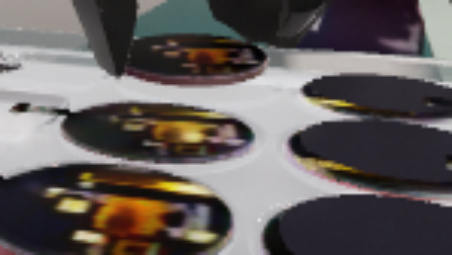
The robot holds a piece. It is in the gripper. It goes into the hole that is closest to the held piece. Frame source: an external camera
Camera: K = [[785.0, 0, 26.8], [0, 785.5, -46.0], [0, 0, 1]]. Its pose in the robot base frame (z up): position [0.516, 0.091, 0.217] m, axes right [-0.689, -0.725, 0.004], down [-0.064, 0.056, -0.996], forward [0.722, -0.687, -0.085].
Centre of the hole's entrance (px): (195, 79)
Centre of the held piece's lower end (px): (189, 63)
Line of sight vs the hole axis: 76°
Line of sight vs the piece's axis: 73°
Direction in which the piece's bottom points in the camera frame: [0.04, 0.99, 0.17]
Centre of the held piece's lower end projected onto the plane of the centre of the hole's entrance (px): (189, 76)
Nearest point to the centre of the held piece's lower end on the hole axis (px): (196, 66)
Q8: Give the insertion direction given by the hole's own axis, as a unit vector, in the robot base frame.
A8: [0.00, 0.00, -1.00]
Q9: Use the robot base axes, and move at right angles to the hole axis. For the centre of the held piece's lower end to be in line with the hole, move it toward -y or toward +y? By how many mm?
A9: 2.0 mm +y
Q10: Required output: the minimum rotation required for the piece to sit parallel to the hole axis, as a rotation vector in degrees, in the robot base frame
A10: [5, 2, 0]
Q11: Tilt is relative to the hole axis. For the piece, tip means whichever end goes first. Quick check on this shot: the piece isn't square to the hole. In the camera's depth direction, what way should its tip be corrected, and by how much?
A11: Toward the camera, 5°
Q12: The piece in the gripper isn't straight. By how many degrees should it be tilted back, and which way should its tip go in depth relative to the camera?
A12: 5°, tip toward the camera
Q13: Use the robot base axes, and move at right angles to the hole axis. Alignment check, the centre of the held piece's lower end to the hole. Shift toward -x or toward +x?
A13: -x
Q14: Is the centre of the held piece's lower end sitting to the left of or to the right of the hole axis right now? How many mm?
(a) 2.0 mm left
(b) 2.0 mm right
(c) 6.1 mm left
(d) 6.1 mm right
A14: a
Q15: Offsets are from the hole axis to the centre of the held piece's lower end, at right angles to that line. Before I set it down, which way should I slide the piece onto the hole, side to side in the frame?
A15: Right
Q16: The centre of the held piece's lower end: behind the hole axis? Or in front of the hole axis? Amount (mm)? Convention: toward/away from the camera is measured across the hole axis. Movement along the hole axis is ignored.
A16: Hard to tell from this view: probably between 4.0 mm in front and 12.0 mm behind. I'd look again from closer, or from another side.
